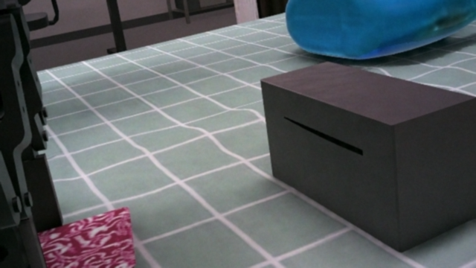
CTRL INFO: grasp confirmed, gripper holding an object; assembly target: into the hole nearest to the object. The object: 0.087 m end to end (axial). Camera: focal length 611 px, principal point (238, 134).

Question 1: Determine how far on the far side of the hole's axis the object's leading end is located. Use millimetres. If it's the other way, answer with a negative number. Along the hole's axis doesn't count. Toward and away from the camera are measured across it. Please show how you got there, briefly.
Leading end at (132, 233), hole at (319, 134)
Gap along the axis ≈ 80.4 mm
Pushed straight in, it lands at (296, 177)
Its miss has a component of 36.0 px farther from the camera
Scale that way ≈ 1.07 px/mm
Offset = 36.0 / 1.07 = 33.6 mm
=> 33.6

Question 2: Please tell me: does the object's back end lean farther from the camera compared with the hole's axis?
yes

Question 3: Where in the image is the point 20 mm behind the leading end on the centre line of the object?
(85, 248)

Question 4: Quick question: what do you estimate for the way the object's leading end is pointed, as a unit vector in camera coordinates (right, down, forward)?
[0.95, -0.28, 0.13]

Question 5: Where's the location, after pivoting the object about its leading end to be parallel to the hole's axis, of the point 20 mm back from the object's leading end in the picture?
(85, 250)
